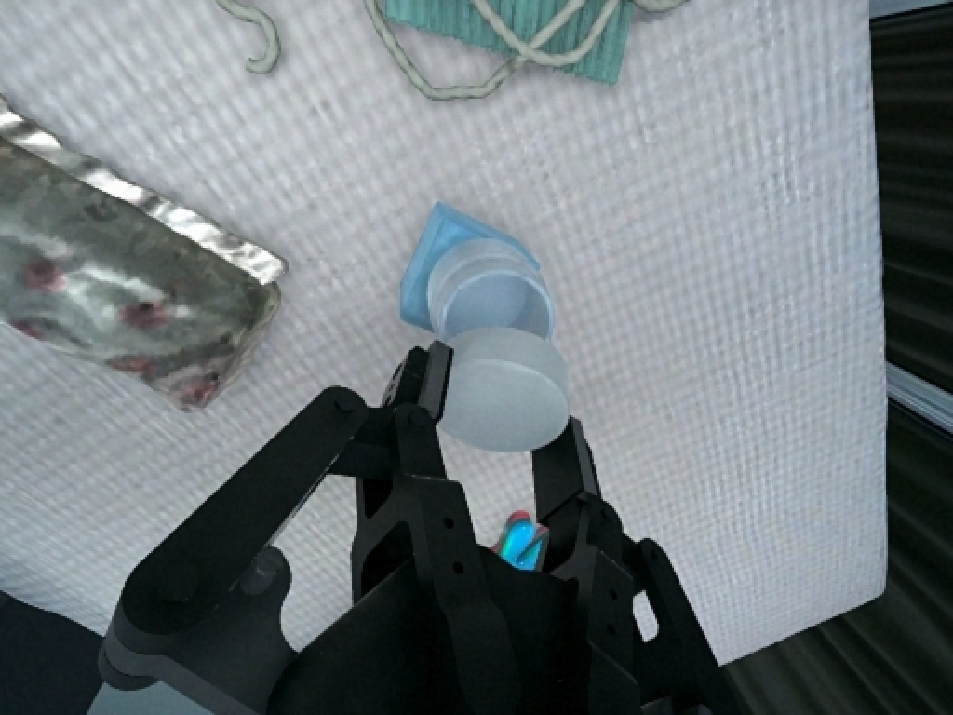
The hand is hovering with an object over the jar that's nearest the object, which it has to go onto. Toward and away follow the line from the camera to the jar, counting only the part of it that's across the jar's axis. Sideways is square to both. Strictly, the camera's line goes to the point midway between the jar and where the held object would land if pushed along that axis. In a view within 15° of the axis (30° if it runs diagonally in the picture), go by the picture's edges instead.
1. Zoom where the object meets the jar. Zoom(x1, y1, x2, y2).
zoom(400, 240, 660, 500)
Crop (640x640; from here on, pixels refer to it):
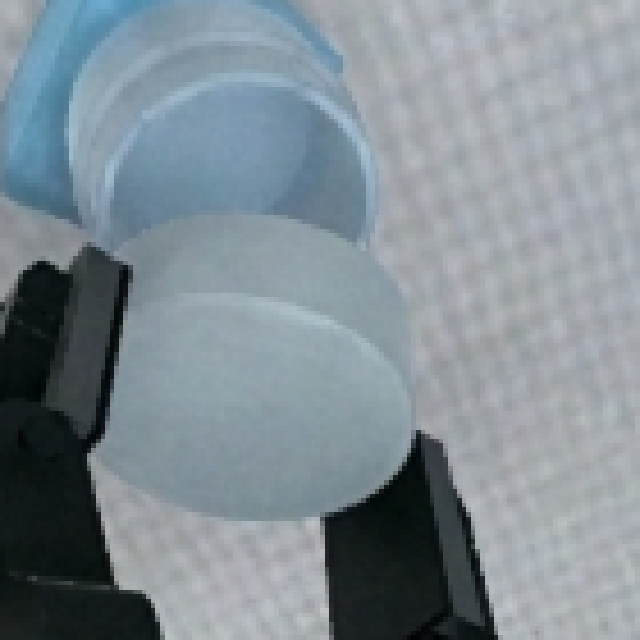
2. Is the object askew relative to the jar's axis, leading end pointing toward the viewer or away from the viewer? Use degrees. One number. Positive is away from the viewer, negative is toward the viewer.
-10
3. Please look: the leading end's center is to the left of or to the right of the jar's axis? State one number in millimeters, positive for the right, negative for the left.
-5.8
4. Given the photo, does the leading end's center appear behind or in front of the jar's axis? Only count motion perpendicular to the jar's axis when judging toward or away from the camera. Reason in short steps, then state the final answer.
Leading end at (249, 332), jar at (240, 213)
Gap along the axis ≈ 9.8 mm
Pushed straight on, it lands at (238, 302)
Its miss has a component of 81.8 px away from the viewer
Scale that way ≈ 5.52 px/mm
Offset = 81.8 / 5.52 = 14.8 mm
Answer: behind
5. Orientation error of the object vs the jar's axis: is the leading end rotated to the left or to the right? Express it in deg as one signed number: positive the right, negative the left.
+21
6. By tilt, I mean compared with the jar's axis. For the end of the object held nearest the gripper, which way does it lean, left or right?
left
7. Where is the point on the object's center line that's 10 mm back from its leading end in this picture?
(242, 381)
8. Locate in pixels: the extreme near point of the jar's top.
(186, 83)
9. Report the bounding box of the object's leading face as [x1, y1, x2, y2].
[91, 208, 415, 434]
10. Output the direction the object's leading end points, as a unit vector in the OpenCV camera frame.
[0.15, -0.69, 0.71]
